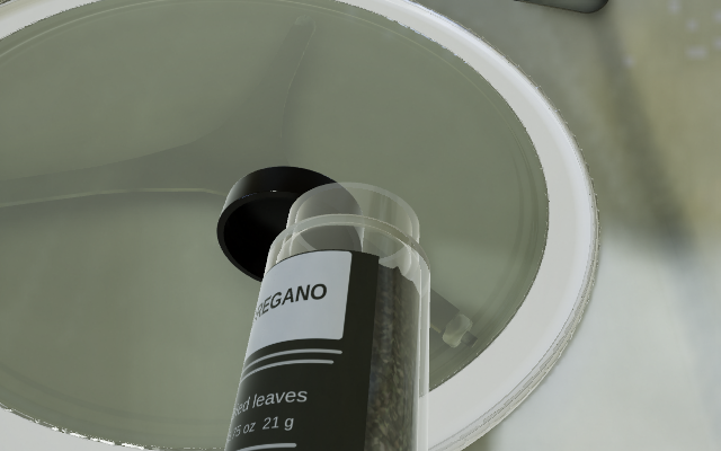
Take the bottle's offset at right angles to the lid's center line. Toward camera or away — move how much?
16.1 mm away from the camera.
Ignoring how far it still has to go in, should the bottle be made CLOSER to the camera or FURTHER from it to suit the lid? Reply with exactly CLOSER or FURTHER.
FURTHER
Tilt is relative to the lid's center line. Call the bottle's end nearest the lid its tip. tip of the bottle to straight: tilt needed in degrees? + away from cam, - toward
+5°
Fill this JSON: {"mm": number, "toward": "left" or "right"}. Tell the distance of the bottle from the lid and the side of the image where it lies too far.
{"mm": 17.7, "toward": "right"}
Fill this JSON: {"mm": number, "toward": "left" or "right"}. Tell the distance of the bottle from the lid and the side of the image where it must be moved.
{"mm": 17.7, "toward": "left"}
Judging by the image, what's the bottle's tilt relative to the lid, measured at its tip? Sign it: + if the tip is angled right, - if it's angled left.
-2°
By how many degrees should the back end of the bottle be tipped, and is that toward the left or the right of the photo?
2°, toward the left.
